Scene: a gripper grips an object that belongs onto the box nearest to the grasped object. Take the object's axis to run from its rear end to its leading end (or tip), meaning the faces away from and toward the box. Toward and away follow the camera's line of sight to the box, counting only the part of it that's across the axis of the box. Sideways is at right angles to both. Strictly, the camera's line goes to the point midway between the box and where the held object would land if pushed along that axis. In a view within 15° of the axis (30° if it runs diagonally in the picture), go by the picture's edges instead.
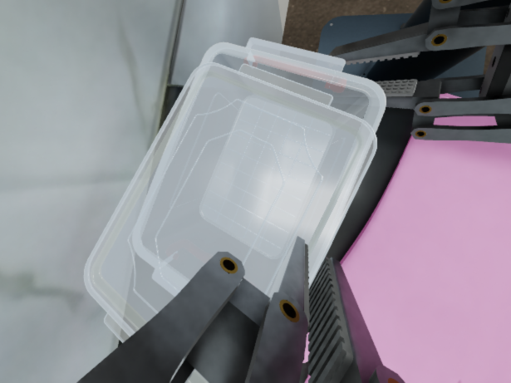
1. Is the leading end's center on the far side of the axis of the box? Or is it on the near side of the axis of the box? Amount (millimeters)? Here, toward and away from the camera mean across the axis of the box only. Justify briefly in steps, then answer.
Leading end at (216, 211), box at (238, 179)
Gap along the axis ≈ 14.0 mm
Pushed straight on, it lands at (224, 206)
Its miss has a component of 24.0 px to the far side
Scale that way ≈ 1.26 px/mm
Offset = 24.0 / 1.26 = 19.0 mm
So: far side, 19.0 mm

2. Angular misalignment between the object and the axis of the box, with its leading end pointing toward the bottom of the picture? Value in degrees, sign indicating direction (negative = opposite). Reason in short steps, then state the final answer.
Leading end at (216, 211)
10 mm back along its center line: (210, 213)
If it were straight, that would be at (210, 215)
The difference has a component of 1.1 px toward the top of the picture
At about 1.64 px/mm, that's 1.1 / 1.64 = 0.7 mm
Its rear end leans asin(0.7 / 10) = 4° that way, so its leading end points toward the bottom of the picture
So: +4

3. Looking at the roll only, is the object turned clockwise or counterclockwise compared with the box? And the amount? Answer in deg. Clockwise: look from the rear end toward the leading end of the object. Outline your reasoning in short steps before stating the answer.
Across its leading end, its midline runs from (153, 169) to (299, 266)
Matched to the box, that would run from (151, 174) to (302, 260)
So it's rolled about 3° clockwise
So: clockwise, 3°

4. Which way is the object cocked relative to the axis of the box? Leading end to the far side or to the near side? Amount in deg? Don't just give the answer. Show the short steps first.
If it were straight, the object would be seen about 28° from end-on
It's seen about 23° from end-on
Its rear end leans 28 - 23 = 5° to the near side, so its leading end points to the far side
So: far side, 5°
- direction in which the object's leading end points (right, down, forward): [0.23, 0.18, 0.95]
